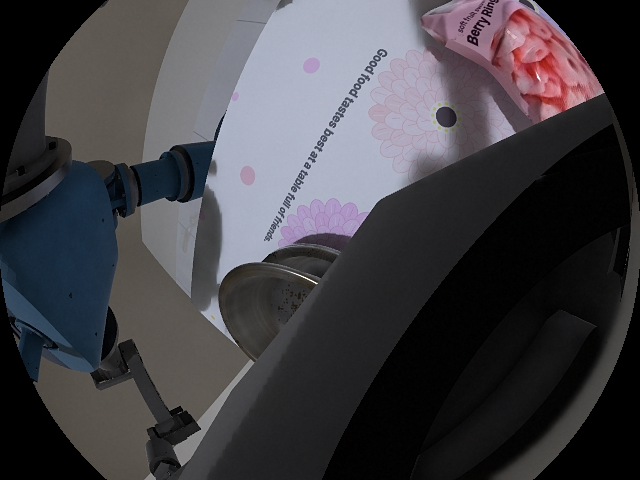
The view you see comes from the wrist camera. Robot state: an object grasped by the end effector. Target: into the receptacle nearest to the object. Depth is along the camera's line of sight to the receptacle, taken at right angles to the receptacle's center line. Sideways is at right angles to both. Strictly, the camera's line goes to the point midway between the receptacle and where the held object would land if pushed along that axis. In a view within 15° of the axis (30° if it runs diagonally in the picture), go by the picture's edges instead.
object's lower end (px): (310, 314)
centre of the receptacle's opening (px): (316, 316)
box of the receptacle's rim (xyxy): [259, 256, 384, 360]
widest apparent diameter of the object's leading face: 89 px
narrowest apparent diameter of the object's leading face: 58 px
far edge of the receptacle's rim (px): (295, 346)
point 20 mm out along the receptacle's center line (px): (309, 327)
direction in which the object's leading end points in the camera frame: [0.38, -0.38, 0.85]
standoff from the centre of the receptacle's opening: 7 mm
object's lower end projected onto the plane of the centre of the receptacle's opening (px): (313, 310)
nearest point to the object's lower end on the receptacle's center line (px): (313, 320)
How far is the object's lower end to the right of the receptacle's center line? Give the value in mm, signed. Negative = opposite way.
-7
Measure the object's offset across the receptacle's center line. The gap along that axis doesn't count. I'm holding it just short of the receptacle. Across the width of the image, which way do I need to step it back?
To the right.
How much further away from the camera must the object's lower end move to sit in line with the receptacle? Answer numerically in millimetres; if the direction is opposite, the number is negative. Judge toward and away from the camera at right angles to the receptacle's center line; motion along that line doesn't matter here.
+7
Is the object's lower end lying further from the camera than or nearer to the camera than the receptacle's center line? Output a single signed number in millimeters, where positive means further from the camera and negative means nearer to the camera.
-7
